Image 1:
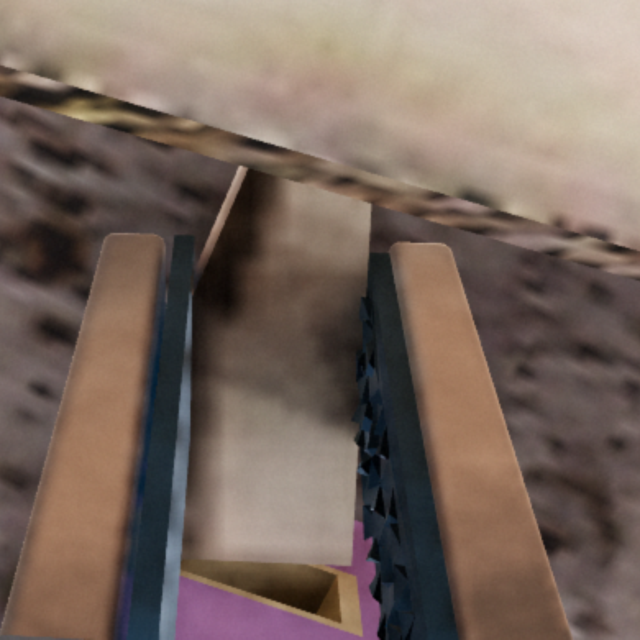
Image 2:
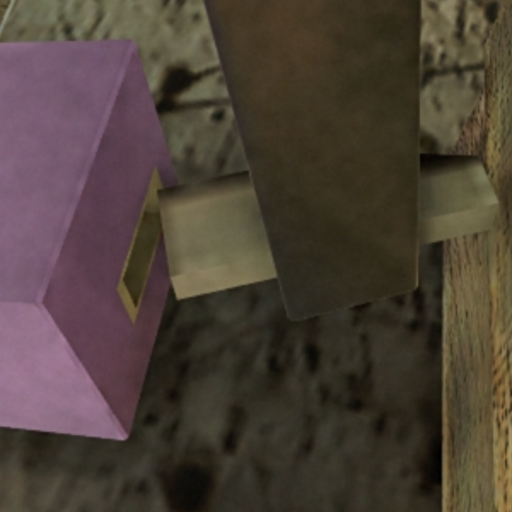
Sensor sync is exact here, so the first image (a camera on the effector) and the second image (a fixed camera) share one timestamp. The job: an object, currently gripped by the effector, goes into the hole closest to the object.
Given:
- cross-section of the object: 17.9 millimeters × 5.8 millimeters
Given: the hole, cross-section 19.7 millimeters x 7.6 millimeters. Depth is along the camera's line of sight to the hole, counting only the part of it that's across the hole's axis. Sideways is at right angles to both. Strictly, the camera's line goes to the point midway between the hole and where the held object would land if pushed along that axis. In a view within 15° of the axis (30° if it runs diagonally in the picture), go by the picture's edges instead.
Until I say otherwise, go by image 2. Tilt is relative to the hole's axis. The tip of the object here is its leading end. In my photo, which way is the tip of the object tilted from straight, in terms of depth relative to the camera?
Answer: Toward the camera
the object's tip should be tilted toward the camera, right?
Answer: no
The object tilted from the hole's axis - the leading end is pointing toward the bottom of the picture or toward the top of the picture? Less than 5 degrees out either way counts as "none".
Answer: Down
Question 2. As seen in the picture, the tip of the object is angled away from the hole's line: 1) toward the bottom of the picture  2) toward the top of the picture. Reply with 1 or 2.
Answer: 1
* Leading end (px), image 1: x=265, y=545
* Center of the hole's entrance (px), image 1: x=255, y=570
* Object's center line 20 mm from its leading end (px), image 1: x=271, y=384
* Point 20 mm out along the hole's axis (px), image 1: x=328, y=428
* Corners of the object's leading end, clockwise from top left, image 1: x=183, y=525, x=347, y=531, x=351, y=565, x=181, y=559
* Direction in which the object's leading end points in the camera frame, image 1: [0.00, 0.93, 0.37]
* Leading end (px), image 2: x=166, y=244
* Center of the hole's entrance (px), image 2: x=144, y=244
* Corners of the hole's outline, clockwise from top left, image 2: x=153, y=180, x=164, y=212, x=136, y=309, x=122, y=279
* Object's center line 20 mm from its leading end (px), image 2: x=291, y=216
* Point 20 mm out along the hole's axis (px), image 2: x=268, y=249
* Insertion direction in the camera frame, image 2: [-0.97, -0.09, 0.25]
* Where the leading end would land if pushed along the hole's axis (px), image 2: x=145, y=243
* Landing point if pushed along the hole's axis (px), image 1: x=253, y=569
